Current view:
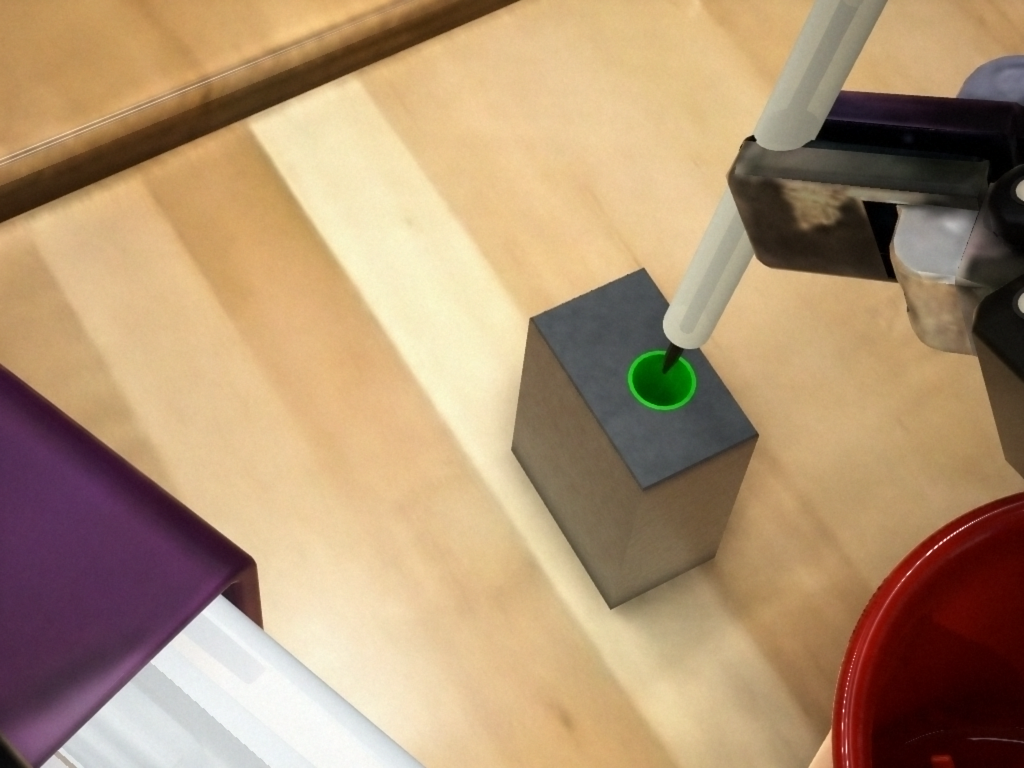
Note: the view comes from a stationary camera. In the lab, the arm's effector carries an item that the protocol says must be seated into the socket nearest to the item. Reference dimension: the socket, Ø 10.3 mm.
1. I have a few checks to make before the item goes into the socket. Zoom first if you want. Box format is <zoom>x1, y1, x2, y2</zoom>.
<zoom>570, 260, 750, 440</zoom>
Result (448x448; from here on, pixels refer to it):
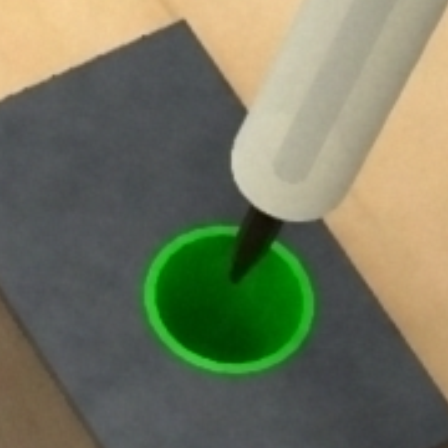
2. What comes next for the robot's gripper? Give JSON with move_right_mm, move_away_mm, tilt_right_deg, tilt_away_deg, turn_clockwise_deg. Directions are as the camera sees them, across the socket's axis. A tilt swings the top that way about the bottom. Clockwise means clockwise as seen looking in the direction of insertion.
{"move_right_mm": 0.0, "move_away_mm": -0.3, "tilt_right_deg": -6, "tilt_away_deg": 1, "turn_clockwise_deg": 0}
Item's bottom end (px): (234, 278)
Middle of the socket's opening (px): (229, 298)
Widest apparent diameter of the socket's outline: 150 px
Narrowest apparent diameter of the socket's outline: 128 px
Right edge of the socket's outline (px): (302, 317)
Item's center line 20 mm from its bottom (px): (305, 137)
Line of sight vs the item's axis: 31°
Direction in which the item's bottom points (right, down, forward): [-0.16, 0.45, 0.88]
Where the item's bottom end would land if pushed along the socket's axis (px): (230, 295)
